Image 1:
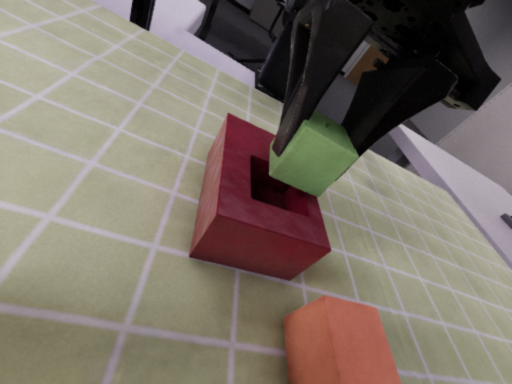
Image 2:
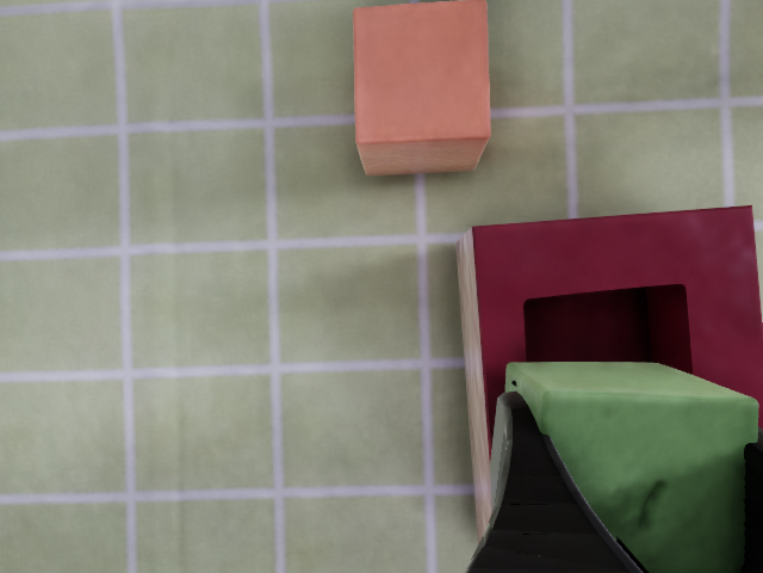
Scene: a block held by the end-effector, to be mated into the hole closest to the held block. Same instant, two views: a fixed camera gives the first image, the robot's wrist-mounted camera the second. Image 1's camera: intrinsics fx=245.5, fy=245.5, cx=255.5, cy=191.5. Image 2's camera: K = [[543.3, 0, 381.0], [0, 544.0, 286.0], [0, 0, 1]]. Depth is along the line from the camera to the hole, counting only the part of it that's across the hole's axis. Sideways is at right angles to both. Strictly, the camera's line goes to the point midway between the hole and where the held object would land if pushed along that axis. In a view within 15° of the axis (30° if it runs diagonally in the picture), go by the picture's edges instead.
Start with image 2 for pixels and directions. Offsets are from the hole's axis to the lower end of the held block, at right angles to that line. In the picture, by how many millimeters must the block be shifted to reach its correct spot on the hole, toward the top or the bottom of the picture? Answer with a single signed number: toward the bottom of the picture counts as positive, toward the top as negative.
-17 mm
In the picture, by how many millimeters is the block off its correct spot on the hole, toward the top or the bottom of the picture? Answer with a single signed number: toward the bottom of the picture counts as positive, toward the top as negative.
+17 mm
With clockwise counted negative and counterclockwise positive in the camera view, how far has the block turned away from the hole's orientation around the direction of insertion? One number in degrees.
-6°
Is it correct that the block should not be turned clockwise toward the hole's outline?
Yes
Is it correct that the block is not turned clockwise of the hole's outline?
No
